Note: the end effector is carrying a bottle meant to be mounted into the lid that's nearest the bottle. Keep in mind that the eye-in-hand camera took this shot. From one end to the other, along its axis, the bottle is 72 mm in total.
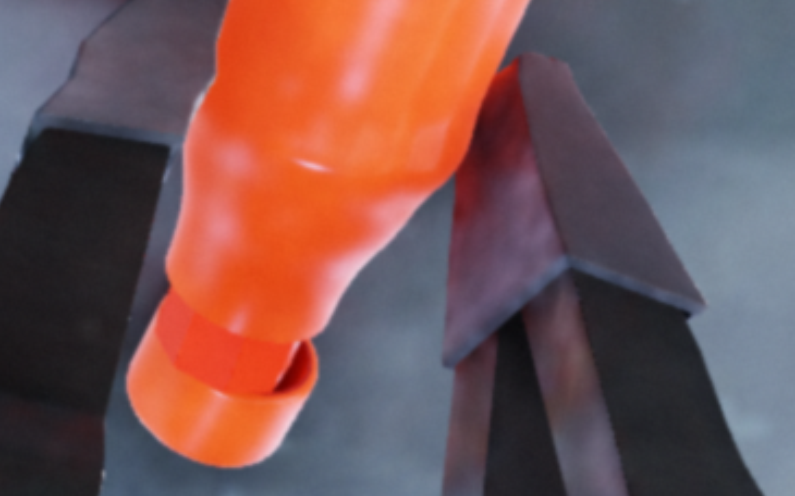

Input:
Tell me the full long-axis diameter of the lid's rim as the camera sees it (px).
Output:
149
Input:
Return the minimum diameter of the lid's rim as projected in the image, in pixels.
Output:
88
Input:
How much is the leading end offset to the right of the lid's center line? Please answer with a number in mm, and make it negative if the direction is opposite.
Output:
-1
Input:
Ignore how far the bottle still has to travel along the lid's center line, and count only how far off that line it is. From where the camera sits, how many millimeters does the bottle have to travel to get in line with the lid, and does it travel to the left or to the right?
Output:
1 mm, to the right
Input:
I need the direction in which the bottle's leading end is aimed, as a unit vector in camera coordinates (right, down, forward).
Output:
[-0.31, 0.77, 0.55]
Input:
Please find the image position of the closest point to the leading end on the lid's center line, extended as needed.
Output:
(250, 319)
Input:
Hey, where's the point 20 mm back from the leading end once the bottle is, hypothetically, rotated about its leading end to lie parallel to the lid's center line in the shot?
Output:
(293, 214)
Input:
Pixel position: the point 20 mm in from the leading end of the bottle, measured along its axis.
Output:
(282, 205)
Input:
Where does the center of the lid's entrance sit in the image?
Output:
(240, 338)
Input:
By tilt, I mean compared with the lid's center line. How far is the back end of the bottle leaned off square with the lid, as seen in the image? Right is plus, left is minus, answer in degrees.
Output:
-4°
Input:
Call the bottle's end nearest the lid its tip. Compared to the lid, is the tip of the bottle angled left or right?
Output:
Right.
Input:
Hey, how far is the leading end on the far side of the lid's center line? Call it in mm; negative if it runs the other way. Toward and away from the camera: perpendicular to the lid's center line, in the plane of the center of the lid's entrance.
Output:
-8
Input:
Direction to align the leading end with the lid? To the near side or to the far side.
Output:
far side
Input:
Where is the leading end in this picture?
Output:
(221, 348)
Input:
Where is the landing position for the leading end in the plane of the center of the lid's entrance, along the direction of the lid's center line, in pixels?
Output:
(211, 367)
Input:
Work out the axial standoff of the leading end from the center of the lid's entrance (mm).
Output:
3
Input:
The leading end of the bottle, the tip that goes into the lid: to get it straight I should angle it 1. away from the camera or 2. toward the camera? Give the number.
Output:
1
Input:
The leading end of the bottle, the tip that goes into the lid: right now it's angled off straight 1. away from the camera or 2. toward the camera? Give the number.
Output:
2
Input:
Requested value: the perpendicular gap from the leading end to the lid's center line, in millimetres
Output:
8
